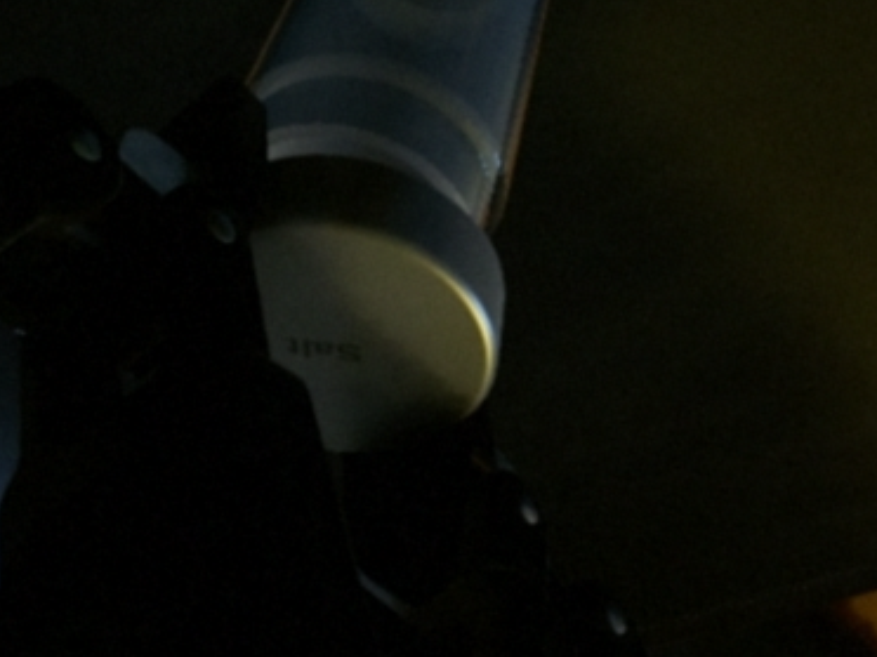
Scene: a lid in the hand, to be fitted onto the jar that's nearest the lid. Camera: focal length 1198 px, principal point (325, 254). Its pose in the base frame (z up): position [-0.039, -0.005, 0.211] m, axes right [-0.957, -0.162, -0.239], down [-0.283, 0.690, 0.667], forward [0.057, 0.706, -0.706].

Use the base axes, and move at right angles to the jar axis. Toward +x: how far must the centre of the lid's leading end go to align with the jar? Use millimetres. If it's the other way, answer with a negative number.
2.1
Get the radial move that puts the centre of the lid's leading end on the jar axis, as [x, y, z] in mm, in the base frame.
[2.1, -0.1, 0.0]
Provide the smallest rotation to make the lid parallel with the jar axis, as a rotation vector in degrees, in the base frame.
[-1, 3, 0]
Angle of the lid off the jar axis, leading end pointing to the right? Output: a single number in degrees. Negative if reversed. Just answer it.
-3.2
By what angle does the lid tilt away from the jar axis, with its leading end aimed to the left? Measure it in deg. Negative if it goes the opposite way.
3.2
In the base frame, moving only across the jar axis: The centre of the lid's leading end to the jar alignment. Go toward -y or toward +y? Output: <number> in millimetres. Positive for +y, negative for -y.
-0.1
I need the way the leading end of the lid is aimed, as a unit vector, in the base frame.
[0.06, 0.01, -1.00]
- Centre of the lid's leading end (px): (342, 279)
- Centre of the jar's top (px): (358, 185)
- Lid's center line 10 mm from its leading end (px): (328, 331)
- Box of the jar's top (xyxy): [226, 67, 498, 286]
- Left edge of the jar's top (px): (225, 139)
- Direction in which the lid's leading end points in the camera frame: [0.18, -0.67, 0.72]
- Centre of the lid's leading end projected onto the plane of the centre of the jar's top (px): (372, 189)
